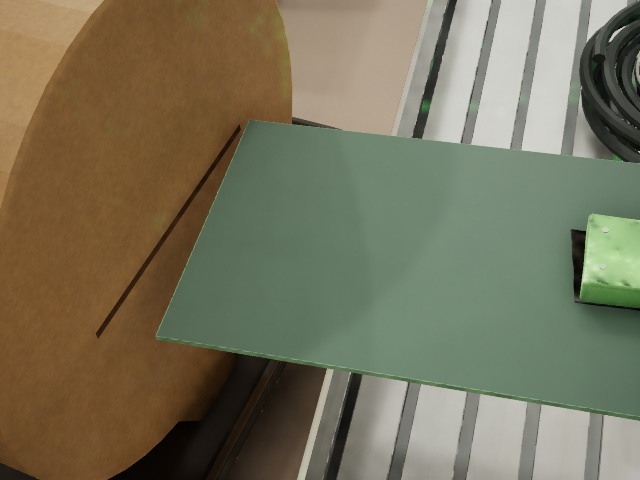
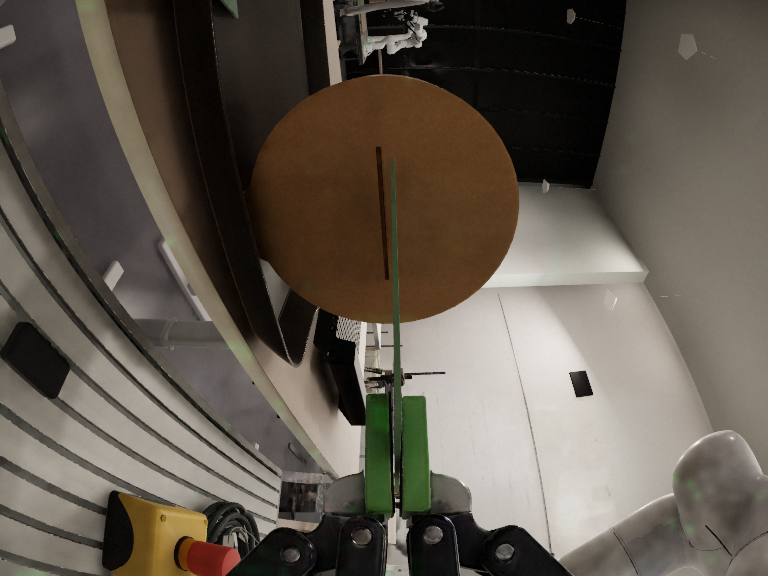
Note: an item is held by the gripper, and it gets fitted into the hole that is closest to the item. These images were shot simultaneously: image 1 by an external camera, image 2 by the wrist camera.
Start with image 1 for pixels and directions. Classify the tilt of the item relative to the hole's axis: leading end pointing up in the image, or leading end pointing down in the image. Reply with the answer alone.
down
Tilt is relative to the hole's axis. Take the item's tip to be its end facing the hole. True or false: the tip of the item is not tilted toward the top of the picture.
True
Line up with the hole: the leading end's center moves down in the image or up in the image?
down
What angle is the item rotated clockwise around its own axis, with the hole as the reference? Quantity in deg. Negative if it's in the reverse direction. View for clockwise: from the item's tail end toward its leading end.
+2
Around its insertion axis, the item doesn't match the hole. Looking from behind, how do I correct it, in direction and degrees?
Counter-clockwise by 2°
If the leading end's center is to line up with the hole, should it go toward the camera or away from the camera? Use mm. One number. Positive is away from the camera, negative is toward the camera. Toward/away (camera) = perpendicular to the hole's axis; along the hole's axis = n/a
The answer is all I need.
+4.6
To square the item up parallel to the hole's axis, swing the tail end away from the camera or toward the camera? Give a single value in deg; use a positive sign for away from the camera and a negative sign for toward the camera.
-5
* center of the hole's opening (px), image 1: x=174, y=223
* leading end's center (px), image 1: x=206, y=219
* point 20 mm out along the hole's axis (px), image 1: x=237, y=242
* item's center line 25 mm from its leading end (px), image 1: x=294, y=231
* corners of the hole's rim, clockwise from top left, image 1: x=239, y=123, x=240, y=129, x=98, y=339, x=95, y=333
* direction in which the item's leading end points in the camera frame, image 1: [-0.97, -0.13, 0.22]
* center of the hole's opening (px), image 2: x=383, y=218
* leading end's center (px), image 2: x=393, y=227
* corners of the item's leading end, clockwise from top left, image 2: x=390, y=158, x=394, y=158, x=395, y=282, x=392, y=282
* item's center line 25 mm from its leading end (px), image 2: x=394, y=259
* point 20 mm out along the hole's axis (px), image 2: x=381, y=235
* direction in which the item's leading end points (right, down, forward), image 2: [0.01, -0.72, 0.70]
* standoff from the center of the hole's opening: 11.4 mm
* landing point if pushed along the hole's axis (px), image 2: x=393, y=219
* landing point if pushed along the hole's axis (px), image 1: x=170, y=208
